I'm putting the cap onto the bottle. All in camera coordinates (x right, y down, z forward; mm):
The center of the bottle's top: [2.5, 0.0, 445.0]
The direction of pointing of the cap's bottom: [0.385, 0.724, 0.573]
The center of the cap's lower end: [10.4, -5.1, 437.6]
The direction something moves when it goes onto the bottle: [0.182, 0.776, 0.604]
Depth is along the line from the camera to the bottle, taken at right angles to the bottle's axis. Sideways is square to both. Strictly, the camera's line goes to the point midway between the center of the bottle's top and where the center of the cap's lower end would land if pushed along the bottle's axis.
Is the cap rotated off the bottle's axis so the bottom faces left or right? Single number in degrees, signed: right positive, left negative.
12

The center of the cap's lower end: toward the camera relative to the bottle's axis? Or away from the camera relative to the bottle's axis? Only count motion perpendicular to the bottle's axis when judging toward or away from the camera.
Toward

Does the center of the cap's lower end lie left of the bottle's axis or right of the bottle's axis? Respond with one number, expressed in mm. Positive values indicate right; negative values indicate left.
8.9
